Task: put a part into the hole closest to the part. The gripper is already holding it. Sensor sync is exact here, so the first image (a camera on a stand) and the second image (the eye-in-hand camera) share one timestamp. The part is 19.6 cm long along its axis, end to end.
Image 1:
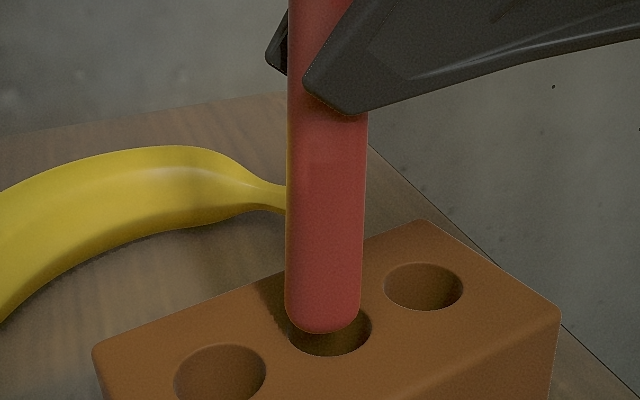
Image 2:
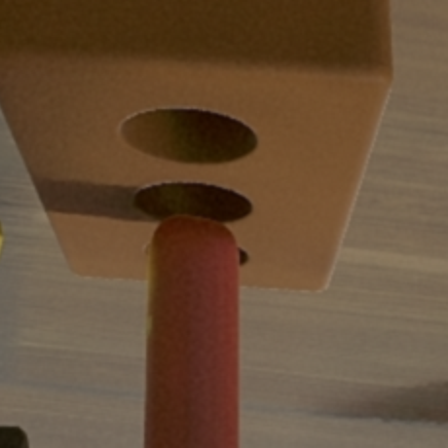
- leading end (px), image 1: (321, 323)
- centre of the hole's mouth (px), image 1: (328, 326)
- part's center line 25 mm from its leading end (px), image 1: (321, 228)
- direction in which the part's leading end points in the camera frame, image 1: [0.00, 0.89, 0.45]
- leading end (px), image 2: (193, 221)
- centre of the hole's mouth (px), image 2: (192, 204)
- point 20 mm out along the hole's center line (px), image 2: (183, 325)
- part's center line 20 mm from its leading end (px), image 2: (182, 341)
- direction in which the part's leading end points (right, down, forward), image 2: [0.09, -0.80, 0.59]
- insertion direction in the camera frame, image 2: [0.07, -0.84, 0.54]
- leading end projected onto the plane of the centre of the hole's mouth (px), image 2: (194, 208)
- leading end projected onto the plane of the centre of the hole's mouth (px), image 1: (321, 330)
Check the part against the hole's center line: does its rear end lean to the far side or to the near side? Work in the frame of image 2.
near side
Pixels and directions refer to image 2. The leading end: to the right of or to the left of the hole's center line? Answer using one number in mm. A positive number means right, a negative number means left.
0.5
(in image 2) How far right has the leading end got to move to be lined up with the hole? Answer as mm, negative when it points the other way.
-0.5
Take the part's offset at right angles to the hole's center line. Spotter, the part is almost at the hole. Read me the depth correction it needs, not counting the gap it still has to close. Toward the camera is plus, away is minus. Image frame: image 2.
+2.1 mm
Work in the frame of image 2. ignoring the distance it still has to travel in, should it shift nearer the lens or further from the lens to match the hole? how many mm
nearer the lens, 2.1 mm
